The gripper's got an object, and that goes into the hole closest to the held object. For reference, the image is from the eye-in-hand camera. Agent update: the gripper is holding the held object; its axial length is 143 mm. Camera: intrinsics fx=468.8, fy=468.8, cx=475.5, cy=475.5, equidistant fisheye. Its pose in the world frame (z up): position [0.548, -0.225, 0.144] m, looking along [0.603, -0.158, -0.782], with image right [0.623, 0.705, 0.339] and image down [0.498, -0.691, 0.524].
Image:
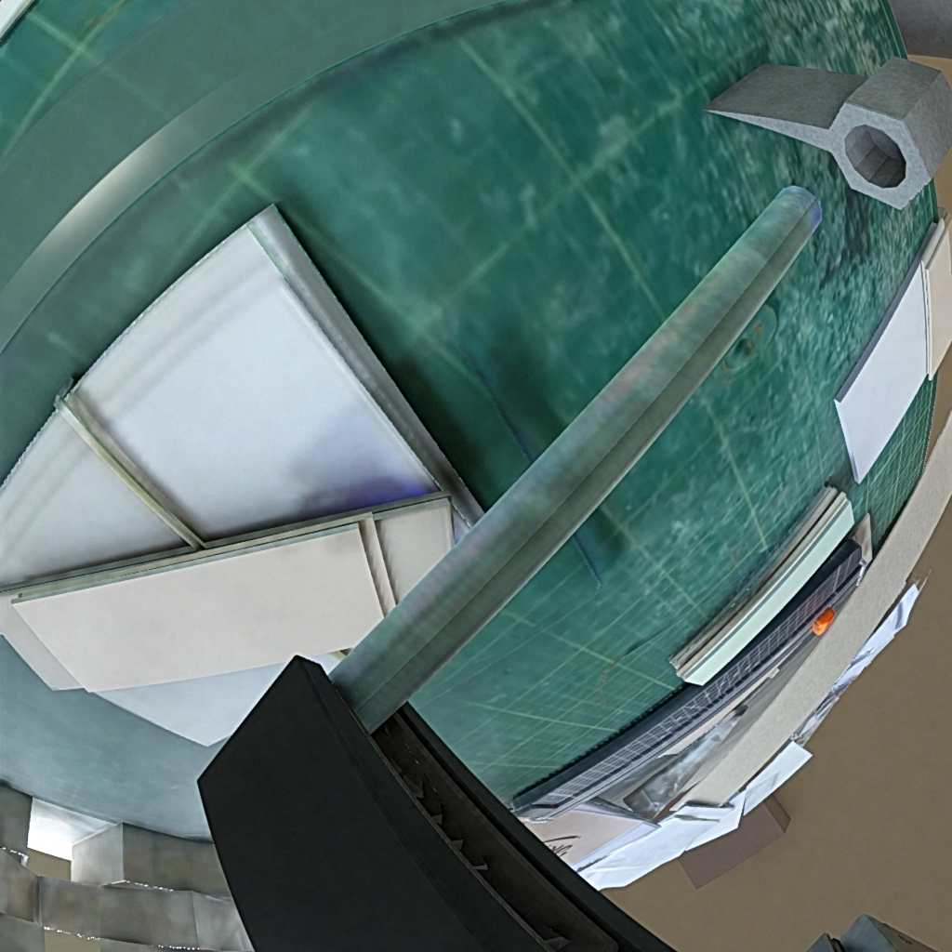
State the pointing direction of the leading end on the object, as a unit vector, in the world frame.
[0.12, 0.97, -0.20]
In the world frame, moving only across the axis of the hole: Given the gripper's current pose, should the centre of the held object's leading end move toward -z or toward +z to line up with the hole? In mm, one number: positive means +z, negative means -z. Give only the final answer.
5.9
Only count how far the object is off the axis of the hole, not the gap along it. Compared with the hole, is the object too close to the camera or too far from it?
Too far
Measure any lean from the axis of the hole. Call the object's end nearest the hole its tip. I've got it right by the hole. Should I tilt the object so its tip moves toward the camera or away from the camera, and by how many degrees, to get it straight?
Tip toward the camera, 13°
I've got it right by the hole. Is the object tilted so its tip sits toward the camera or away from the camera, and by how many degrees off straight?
Tip away from the camera, 13°
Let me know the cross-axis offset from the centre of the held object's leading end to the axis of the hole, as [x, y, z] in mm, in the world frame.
[0.5, 0.0, 5.9]
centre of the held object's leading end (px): (802, 204)
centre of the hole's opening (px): (874, 157)
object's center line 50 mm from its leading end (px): (671, 366)
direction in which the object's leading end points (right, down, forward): [0.69, -0.72, 0.08]
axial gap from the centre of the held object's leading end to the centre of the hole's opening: 25.0 mm
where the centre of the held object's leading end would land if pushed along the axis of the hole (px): (851, 151)
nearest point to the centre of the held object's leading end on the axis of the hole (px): (827, 212)
